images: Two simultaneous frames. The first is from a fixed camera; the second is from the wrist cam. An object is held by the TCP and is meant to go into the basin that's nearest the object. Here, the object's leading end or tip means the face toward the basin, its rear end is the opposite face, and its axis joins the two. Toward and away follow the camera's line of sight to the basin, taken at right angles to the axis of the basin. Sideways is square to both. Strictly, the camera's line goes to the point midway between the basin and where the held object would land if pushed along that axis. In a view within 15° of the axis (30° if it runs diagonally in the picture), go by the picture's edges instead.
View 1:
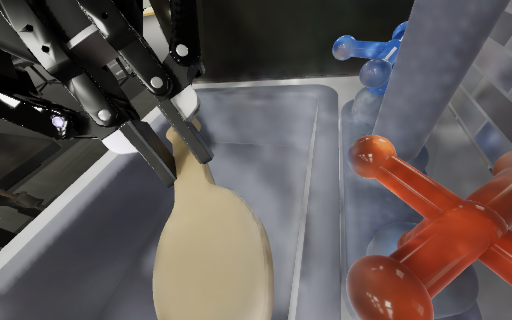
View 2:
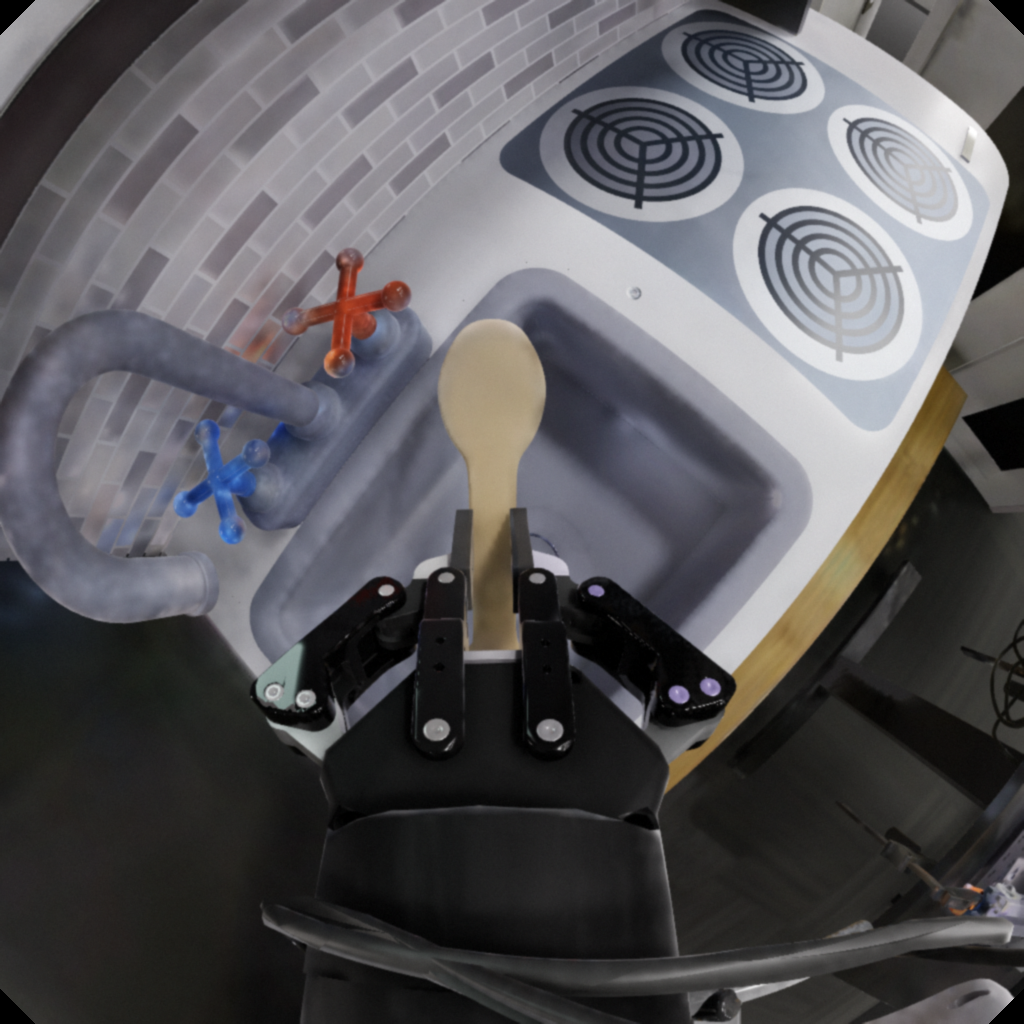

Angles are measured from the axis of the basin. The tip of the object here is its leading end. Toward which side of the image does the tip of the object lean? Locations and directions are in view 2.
Left

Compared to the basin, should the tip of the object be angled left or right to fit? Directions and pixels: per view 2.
Right.

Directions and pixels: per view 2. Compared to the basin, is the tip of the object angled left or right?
Left.

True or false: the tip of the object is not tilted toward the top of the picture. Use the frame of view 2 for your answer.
False

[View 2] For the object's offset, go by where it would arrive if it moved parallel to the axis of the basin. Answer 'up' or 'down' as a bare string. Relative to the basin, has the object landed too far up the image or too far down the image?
up

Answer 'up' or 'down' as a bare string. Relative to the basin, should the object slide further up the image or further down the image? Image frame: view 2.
down

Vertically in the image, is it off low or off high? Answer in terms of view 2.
High

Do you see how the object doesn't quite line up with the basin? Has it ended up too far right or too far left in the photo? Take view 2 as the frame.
It's ended up too far right.

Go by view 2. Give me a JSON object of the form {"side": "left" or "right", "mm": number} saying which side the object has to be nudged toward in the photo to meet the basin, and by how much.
{"side": "left", "mm": 3}

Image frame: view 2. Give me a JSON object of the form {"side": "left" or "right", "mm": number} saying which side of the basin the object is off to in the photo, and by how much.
{"side": "right", "mm": 3}
